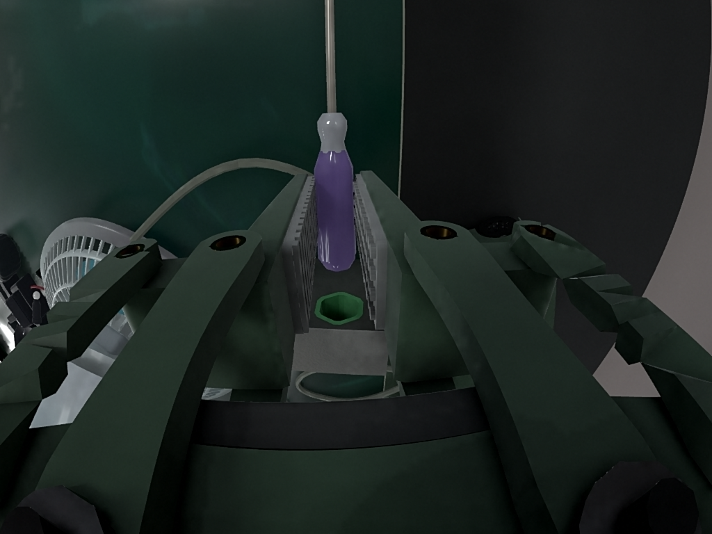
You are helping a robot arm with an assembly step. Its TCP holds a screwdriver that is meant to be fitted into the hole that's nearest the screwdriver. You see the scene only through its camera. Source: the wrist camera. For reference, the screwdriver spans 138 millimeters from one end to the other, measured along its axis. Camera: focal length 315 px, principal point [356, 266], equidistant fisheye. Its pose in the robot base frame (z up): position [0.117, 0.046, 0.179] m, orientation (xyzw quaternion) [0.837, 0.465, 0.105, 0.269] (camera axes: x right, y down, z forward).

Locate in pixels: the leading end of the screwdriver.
[338, 265]
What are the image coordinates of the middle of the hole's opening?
[339, 307]
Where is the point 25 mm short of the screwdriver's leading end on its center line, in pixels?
[335, 208]
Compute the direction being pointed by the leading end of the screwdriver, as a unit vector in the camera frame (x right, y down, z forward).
[0.02, 0.90, 0.43]
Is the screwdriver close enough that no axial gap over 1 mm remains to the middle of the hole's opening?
No
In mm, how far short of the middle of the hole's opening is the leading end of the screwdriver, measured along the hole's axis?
35 mm
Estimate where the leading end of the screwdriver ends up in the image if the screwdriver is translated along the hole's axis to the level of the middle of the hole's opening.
[340, 326]
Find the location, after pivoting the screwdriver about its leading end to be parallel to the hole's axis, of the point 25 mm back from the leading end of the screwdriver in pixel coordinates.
[336, 211]
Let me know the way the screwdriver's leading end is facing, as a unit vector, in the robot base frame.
[0.85, -0.52, 0.13]
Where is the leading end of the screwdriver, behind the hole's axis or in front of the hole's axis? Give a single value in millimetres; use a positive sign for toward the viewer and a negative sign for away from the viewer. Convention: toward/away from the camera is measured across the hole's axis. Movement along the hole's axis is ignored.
14
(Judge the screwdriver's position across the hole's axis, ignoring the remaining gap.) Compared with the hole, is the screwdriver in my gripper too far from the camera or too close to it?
It's too close to the camera.
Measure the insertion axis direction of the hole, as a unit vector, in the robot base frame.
[0.84, -0.55, 0.00]
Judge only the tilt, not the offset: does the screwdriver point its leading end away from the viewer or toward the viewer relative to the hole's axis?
Toward
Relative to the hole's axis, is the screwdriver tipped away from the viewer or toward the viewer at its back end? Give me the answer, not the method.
Away
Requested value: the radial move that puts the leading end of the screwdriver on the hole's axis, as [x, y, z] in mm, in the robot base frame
[-1.2, -1.8, -14.2]
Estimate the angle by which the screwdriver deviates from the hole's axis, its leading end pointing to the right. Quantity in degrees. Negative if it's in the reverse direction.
0.7
